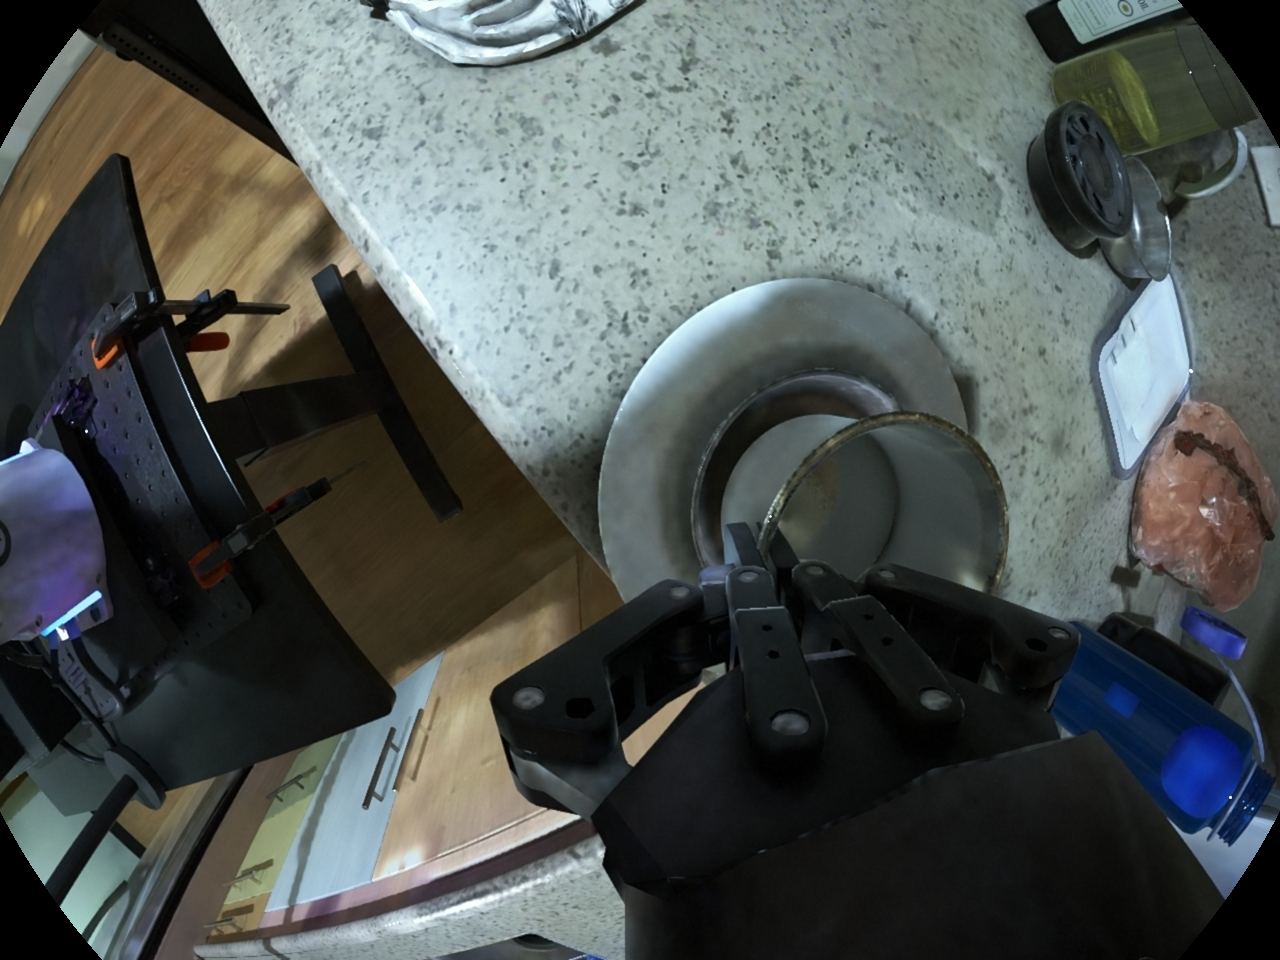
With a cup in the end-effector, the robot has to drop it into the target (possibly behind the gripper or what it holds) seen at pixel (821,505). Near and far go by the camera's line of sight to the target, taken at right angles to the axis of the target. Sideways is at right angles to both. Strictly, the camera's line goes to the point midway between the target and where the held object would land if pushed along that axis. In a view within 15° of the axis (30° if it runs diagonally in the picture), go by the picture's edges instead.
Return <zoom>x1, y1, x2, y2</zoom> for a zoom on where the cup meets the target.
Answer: <zoom>560, 240, 980, 660</zoom>
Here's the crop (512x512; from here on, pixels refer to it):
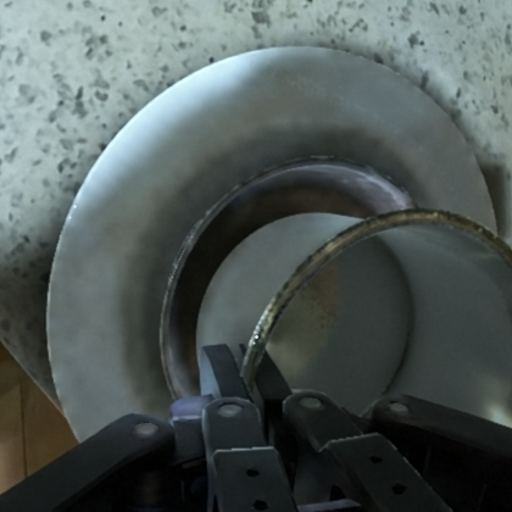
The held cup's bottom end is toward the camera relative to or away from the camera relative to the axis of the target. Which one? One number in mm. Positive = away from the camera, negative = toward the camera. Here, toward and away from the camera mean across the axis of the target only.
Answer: -7
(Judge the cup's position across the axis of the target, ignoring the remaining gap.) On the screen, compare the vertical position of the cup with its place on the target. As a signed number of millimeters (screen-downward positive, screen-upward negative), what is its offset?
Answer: +5 mm
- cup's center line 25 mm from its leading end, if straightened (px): (342, 354)
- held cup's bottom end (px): (310, 332)
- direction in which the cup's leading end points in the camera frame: [-0.03, -0.16, 0.99]
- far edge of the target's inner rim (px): (413, 386)
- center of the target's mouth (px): (319, 323)
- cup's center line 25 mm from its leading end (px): (336, 349)
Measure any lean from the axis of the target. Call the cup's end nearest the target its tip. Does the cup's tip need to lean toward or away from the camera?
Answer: It needs to lean toward the camera.
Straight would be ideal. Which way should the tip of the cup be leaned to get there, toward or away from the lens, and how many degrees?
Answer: Toward the lens, 8°
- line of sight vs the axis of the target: 33°
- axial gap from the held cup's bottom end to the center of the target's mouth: 10 mm
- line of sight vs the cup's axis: 25°
